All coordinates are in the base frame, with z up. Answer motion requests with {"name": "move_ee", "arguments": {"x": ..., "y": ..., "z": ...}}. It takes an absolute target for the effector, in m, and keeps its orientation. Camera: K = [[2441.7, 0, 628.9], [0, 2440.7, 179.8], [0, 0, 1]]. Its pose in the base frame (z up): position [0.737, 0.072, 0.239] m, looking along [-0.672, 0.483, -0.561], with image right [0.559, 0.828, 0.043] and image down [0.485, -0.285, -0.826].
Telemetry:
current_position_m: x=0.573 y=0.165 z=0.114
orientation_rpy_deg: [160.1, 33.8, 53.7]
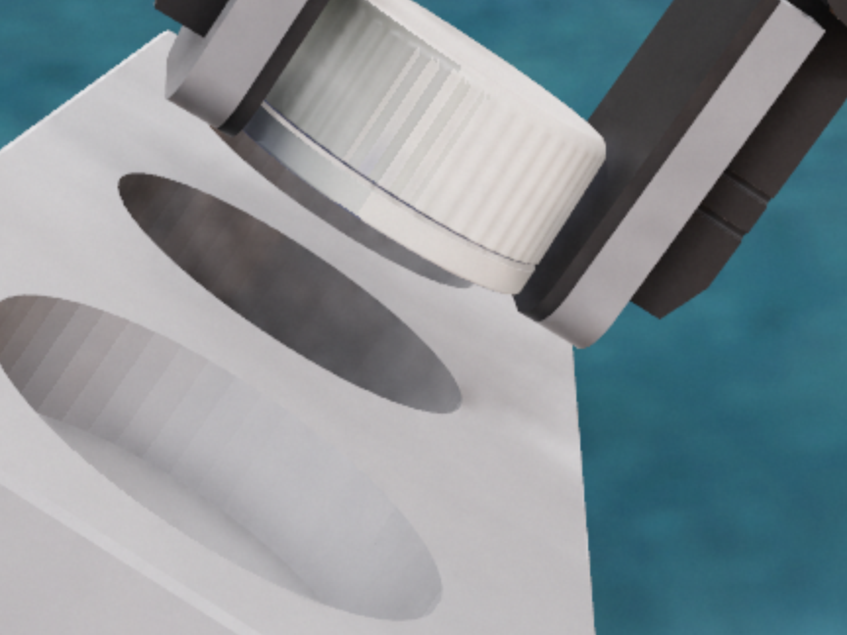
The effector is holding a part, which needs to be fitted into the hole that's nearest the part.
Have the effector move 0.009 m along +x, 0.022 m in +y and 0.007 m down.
{"name": "move_ee", "arguments": {"x": 0.582, "y": 0.187, "z": 0.107}}
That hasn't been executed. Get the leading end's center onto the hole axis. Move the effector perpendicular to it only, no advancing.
{"name": "move_ee", "arguments": {"x": 0.570, "y": 0.166, "z": 0.113}}
